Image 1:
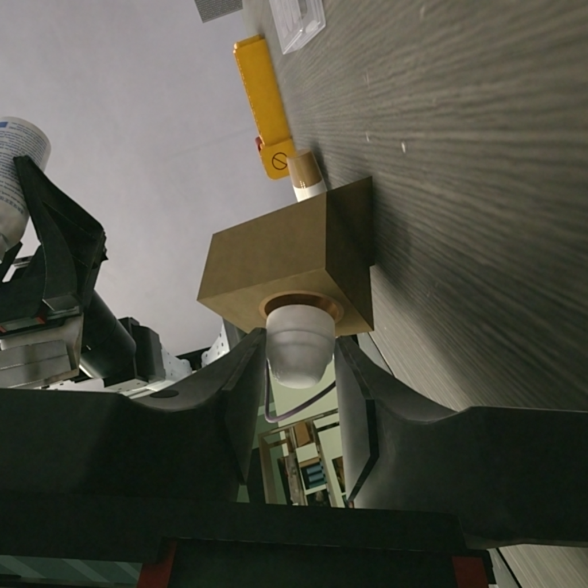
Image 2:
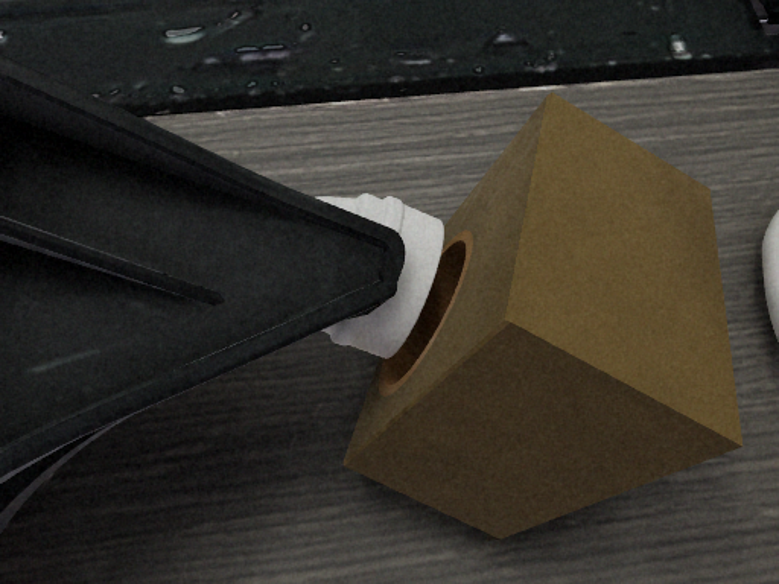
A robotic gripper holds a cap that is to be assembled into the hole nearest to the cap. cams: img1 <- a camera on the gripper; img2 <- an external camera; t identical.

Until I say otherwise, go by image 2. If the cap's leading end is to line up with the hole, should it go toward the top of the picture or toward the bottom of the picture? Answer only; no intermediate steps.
down
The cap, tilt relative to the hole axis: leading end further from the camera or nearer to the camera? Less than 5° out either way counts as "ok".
ok
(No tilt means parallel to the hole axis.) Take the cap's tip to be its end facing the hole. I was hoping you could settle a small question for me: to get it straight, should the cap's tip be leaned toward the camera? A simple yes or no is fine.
Yes
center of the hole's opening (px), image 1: (301, 312)
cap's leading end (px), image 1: (300, 323)
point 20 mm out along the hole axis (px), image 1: (299, 350)
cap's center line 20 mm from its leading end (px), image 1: (298, 360)
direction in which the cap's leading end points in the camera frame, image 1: [0.07, -0.79, 0.60]
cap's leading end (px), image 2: (411, 288)
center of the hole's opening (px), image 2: (422, 311)
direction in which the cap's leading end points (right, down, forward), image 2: [0.92, 0.36, 0.18]
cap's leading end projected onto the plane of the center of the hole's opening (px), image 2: (429, 298)
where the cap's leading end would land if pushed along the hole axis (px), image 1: (301, 315)
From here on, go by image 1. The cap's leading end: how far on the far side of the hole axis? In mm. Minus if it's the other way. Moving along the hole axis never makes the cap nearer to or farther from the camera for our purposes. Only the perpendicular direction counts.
+3.5
